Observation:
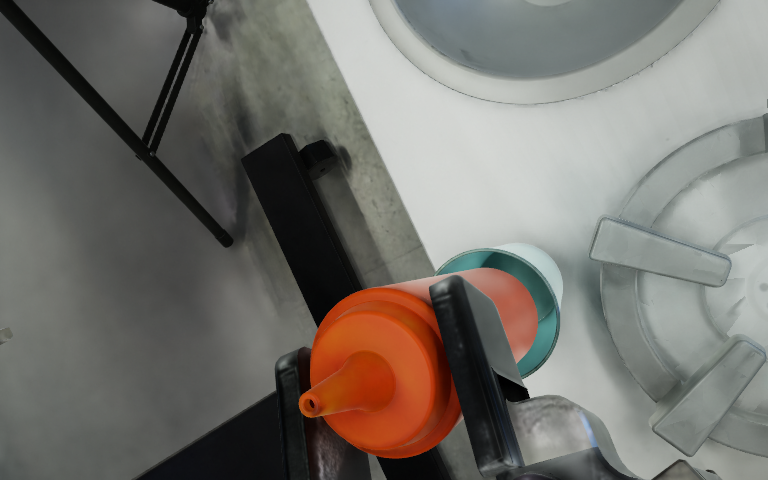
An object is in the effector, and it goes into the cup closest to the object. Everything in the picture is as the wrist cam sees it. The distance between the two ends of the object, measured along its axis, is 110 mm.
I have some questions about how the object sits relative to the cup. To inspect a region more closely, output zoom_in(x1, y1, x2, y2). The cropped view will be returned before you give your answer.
zoom_in(260, 140, 600, 480)
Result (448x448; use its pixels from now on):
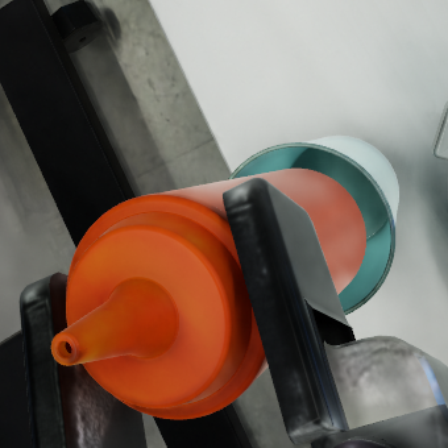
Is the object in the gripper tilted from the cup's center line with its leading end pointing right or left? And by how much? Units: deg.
Right, 3°
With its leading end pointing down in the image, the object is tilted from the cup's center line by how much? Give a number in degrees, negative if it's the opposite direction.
4
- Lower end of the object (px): [298, 234]
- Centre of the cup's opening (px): [300, 233]
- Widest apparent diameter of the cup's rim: 178 px
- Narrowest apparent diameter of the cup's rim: 166 px
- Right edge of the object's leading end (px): [367, 240]
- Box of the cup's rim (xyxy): [217, 147, 390, 318]
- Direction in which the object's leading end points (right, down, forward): [0.41, -0.01, 0.91]
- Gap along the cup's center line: 3.1 mm
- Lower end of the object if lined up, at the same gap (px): [298, 236]
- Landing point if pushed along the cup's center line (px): [301, 232]
